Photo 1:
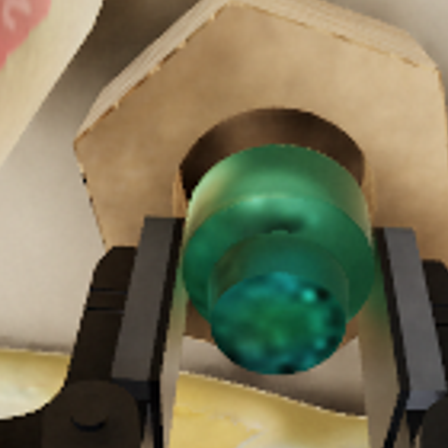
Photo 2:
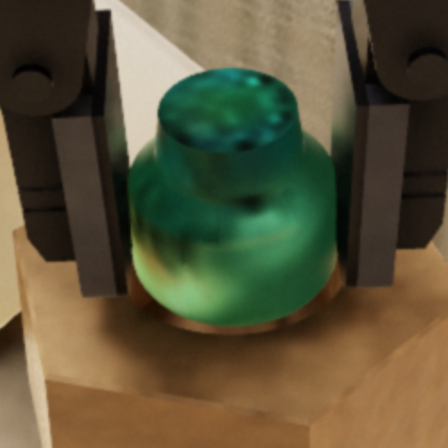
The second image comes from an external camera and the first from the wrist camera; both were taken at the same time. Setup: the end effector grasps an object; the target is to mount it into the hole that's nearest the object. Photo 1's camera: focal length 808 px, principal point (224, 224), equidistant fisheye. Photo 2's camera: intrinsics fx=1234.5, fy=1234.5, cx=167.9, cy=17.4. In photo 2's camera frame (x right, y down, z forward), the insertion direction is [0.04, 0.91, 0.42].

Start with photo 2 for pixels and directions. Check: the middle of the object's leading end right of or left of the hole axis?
right
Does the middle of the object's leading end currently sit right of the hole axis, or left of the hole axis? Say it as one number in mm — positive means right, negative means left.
0.7
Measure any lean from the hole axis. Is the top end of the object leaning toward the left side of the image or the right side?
Left side
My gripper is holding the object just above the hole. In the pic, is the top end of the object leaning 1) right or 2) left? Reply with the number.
2
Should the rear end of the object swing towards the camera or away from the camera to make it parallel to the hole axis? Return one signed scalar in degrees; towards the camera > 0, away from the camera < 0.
-8
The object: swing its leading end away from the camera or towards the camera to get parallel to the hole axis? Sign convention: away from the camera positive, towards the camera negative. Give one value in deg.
-8
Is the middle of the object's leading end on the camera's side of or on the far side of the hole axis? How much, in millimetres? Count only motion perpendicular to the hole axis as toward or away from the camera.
camera's side, 1.8 mm
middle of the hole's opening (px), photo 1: (274, 205)
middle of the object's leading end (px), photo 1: (278, 220)
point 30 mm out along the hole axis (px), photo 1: (281, 292)
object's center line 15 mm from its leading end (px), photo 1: (277, 272)
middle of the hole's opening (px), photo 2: (230, 259)
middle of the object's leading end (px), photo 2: (234, 253)
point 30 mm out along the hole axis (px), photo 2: (226, 91)
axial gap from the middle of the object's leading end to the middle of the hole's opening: 2.4 mm
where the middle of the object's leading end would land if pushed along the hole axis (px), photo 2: (235, 266)
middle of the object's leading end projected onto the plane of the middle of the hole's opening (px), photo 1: (277, 214)
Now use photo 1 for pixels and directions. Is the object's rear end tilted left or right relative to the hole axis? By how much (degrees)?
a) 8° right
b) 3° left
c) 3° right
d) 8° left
b
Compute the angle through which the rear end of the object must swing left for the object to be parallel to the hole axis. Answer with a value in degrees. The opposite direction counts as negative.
-3
